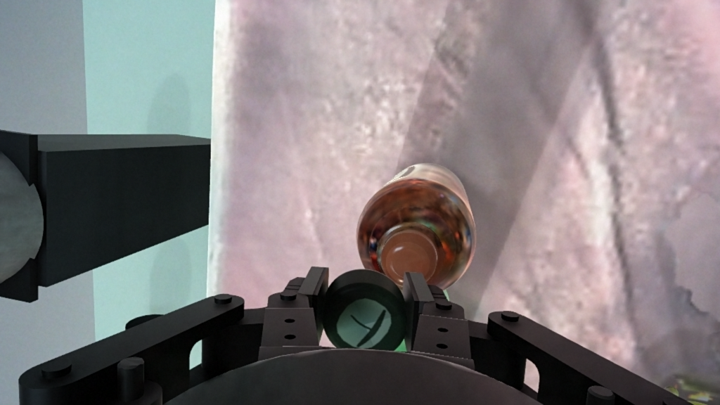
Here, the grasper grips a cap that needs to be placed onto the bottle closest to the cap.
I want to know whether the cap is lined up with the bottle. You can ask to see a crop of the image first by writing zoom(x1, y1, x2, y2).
zoom(300, 190, 480, 370)
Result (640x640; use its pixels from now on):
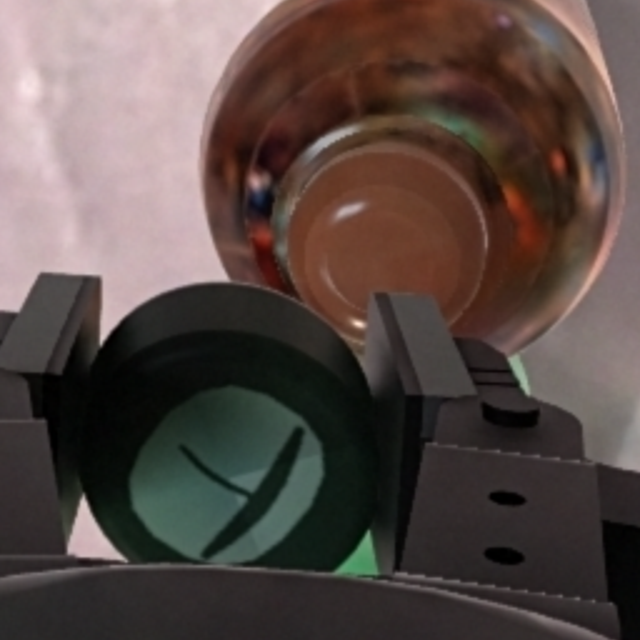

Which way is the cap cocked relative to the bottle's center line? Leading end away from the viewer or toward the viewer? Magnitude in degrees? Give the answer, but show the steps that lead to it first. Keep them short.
Leading end at (228, 403)
10 mm back along its center line: (226, 449)
If it were straight, that would be at (212, 439)
The difference has a component of 4.2 px away from the viewer
At about 9.15 px/mm, that's 4.2 / 9.15 = 0.5 mm
Its tail end leans asin(0.5 / 10) = 3° that way, so its leading end points toward the viewer
Final answer: toward, 3°

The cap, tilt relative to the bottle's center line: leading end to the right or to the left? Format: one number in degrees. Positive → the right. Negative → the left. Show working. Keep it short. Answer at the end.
Leading end at (228, 403)
10 mm back along its center line: (226, 449)
If it were straight, that would be at (212, 439)
The difference has a component of 16.3 px to the right
At about 9.83 px/mm, that's 16.3 / 9.83 = 1.7 mm
Its tail end leans asin(1.7 / 10) = 10° that way, so its leading end points to the left
Final answer: -10

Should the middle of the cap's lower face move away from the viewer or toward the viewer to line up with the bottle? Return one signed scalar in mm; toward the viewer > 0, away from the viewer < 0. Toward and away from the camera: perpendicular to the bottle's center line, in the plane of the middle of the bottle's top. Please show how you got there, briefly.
Leading end at (228, 403), bottle at (381, 262)
Gap along the axis ≈ 36.4 mm
Pushed straight on, it lands at (275, 302)
Its miss has a component of 75.0 px away from the viewer
Scale that way ≈ 7.42 px/mm
Offset = 75.0 / 7.42 = 10.1 mm
Final answer: 10.1
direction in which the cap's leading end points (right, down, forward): [0.04, -0.24, 0.97]
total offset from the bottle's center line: 14.9 mm
